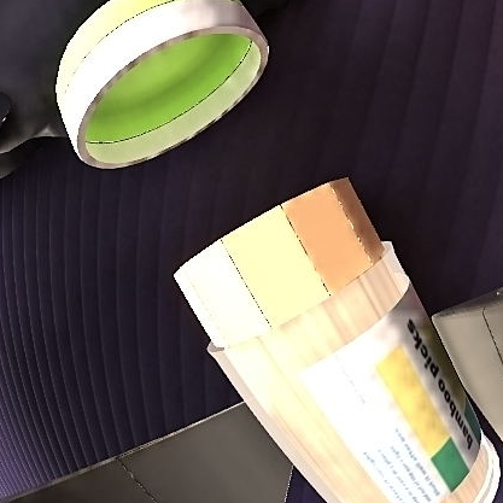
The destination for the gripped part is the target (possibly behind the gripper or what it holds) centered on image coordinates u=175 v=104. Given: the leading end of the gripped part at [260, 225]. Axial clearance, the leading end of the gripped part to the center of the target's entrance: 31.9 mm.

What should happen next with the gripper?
Tilt the gripped part's tail end 3° right, pivoting on its leading end. Move the gripped part 3 mm left and 2 mm toward the camera. Then guide it straight in.
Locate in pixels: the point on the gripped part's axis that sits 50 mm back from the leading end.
[375, 419]
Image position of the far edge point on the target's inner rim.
[193, 134]
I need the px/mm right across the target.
4.9
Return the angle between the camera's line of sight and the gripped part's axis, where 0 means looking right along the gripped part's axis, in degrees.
86°
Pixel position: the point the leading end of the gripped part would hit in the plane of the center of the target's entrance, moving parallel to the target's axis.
[187, 100]
